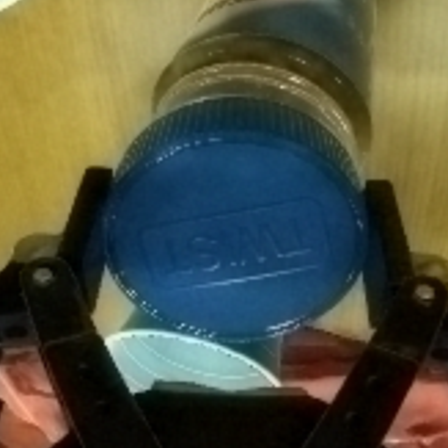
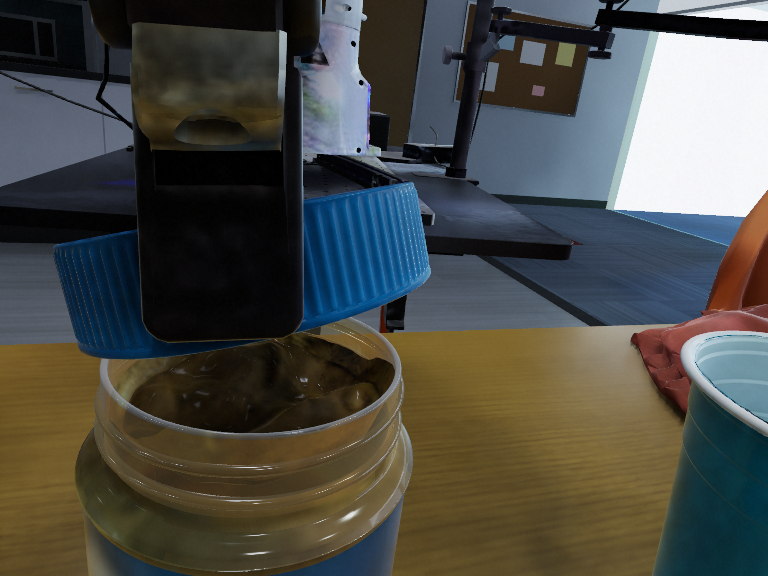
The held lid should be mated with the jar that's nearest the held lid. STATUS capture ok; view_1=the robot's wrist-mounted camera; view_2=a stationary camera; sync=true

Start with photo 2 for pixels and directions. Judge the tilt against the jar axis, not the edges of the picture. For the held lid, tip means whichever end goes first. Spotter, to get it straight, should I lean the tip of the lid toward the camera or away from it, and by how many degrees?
Away from the camera, 11.0°
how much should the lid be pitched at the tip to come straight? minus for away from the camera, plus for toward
-11.0°
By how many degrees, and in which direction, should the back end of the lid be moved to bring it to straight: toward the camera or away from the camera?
11.0°, toward the camera
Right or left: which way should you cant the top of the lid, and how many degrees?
Right, 14.5 degrees
